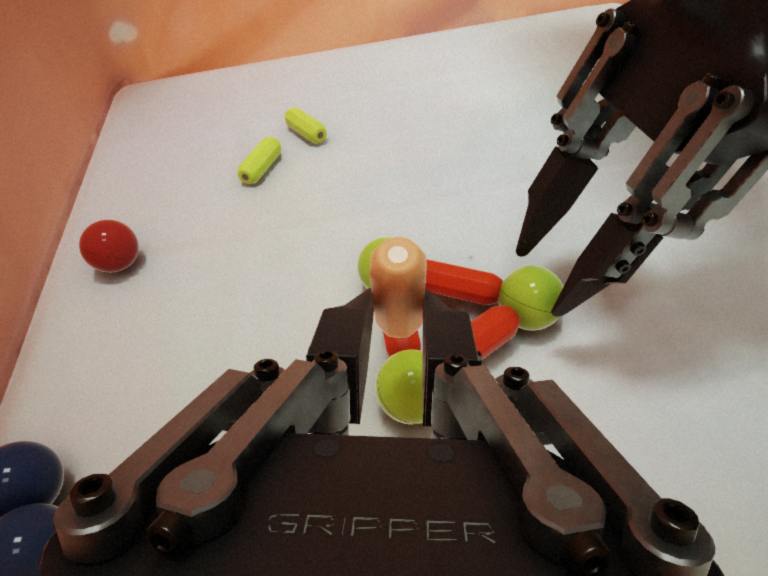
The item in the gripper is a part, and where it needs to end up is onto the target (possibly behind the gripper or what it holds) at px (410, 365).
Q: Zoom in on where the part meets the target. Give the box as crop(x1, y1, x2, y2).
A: crop(310, 260, 460, 410)
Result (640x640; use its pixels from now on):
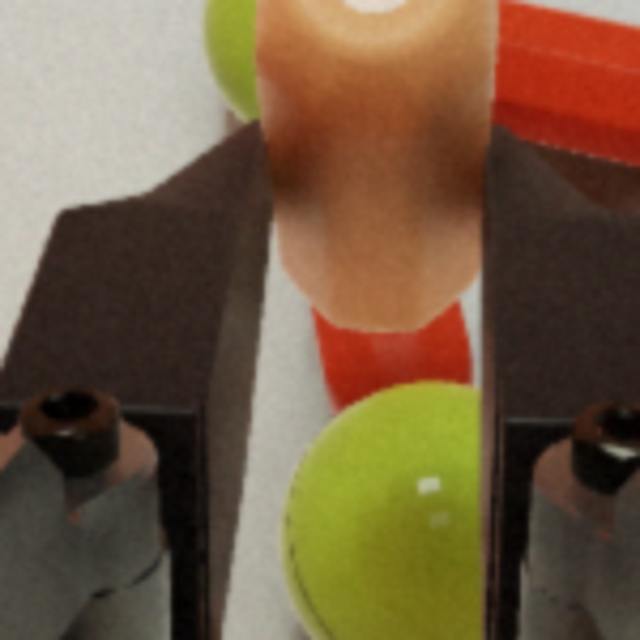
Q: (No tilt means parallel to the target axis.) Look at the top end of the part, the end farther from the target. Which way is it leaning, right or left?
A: Right
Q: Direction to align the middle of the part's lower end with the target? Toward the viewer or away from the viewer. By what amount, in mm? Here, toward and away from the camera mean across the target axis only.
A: toward, 2 mm
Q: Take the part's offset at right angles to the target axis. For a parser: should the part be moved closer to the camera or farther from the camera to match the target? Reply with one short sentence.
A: It should be moved closer to the camera.
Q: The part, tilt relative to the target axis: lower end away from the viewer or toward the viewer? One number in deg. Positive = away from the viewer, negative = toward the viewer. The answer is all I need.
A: +17
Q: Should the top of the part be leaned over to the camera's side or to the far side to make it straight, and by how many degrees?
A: To the far side, 17 degrees.
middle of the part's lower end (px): [384, 370]
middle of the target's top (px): [427, 448]
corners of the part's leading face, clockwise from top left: [242, 363], [392, 240], [528, 377], [376, 508]
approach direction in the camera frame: [0.08, 0.69, 0.72]
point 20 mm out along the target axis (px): [417, 328]
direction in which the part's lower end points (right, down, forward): [0.04, 0.46, 0.89]
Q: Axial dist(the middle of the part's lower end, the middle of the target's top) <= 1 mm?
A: no
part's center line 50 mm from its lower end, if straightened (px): [348, 13]
